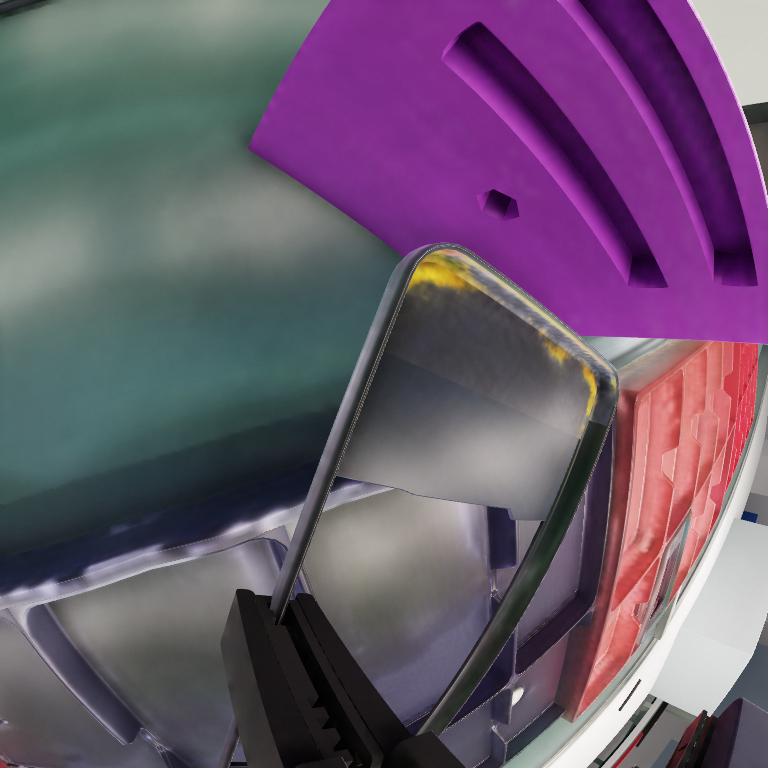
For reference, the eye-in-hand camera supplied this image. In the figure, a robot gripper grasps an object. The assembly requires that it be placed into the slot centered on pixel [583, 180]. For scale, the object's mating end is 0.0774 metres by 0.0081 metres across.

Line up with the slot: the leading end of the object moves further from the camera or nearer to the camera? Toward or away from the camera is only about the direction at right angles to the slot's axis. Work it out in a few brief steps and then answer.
Leading end at [548, 317], slot at [583, 180]
Gap along the axis ≈ 28.3 mm
Pushed straight in, it lands at [574, 224]
Its miss has a component of 44.2 px further from the camera
Scale that way ≈ 2.77 px/mm
Offset = 44.2 / 2.77 = 16.0 mm
=> Nearer
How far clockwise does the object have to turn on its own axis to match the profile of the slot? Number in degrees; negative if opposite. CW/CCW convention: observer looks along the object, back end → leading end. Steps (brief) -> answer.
Across its leading end, its midline runs from [535, 316] to [562, 318]
Matched to the slot, that would run from [535, 316] to [562, 318]
So it's rolled about 0°
=> 0
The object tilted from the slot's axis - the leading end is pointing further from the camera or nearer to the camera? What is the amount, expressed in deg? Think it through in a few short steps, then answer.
If it were straight, the object would be seen about 63° from end-on
It's seen about 73° from end-on
Its back end leans 73 - 63 = 10° further from the camera, so its leading end points nearer to the camera
=> Nearer, 10°
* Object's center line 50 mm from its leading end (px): [468, 528]
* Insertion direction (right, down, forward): [0.42, -0.90, 0.15]
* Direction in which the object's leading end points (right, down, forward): [0.36, -0.93, -0.01]
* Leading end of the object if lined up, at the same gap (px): [557, 280]
